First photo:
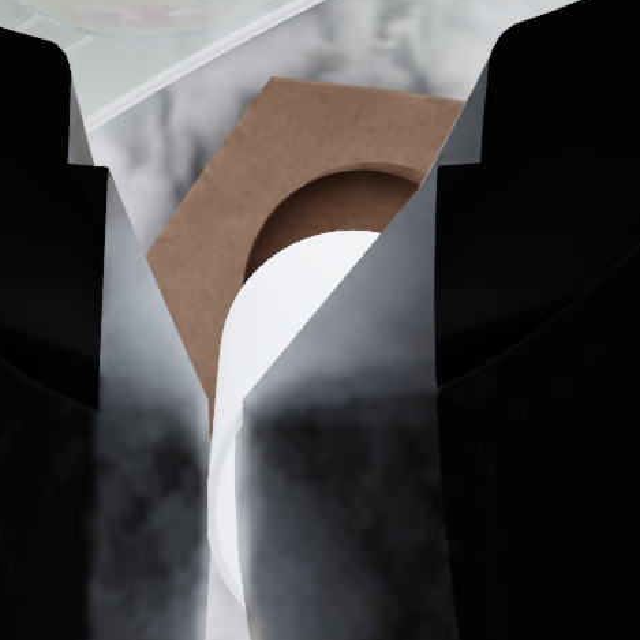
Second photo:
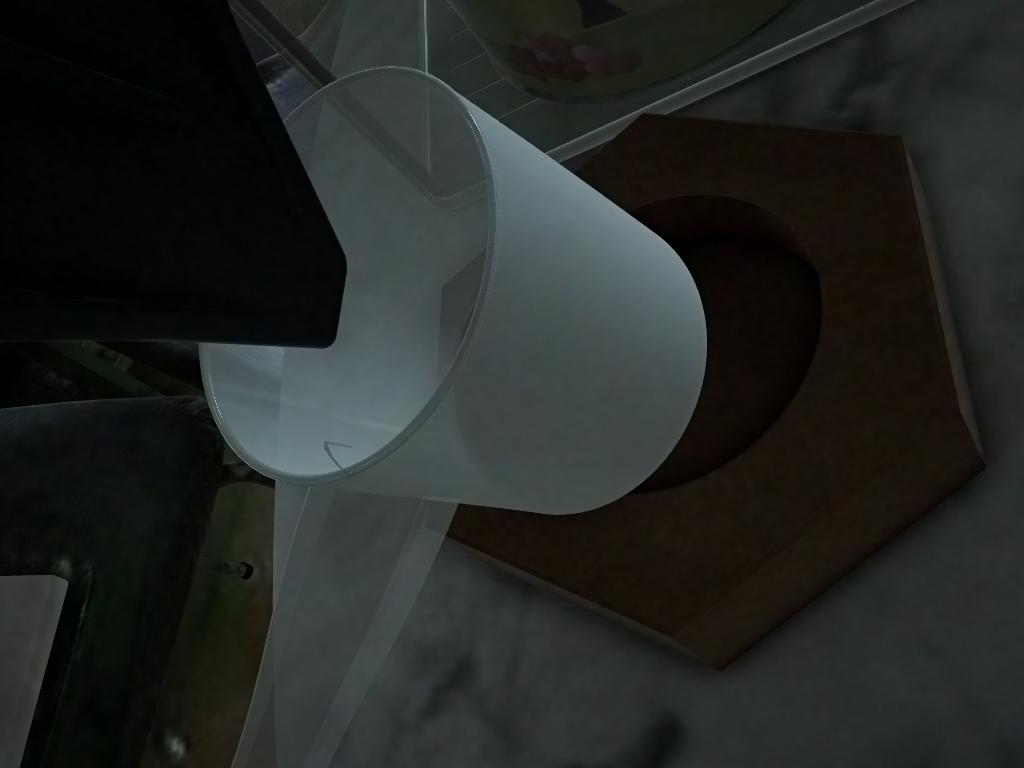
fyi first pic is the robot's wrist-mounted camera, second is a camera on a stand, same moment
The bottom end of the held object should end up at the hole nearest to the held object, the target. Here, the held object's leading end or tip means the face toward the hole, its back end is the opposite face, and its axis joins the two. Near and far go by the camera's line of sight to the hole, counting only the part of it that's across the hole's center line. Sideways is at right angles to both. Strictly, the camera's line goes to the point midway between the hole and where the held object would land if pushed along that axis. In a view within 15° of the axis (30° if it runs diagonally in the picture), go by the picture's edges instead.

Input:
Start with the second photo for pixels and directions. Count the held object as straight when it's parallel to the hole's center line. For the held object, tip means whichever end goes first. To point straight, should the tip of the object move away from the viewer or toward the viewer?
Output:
toward
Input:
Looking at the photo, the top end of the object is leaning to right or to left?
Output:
left
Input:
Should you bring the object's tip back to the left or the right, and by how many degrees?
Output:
The left, 13°
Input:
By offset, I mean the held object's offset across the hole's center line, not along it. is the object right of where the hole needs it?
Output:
no
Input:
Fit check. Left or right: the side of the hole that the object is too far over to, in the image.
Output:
Left
